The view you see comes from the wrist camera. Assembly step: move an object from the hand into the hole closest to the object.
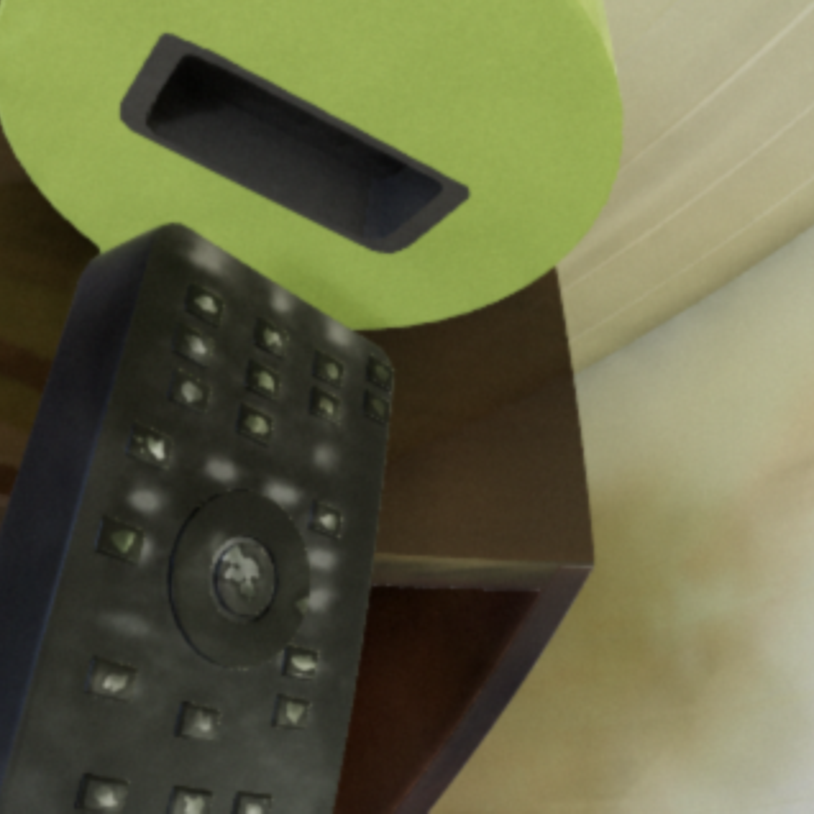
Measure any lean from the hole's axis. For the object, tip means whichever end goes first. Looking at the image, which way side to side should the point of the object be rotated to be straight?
Right

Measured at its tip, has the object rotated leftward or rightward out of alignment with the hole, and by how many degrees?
Leftward, 3°

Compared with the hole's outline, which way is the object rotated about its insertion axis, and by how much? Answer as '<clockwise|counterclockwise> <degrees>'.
clockwise 17

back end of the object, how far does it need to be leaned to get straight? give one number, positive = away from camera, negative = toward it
-3°

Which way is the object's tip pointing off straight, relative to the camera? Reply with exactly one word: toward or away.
toward
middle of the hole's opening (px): [291, 156]
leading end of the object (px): [248, 306]
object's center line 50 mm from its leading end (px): [191, 581]
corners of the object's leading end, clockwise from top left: [92, 253], [172, 212], [391, 350], [305, 375]
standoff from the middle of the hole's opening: 36.4 mm
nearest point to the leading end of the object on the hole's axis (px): [255, 305]
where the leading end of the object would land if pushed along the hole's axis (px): [285, 158]
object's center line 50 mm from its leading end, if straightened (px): [174, 573]
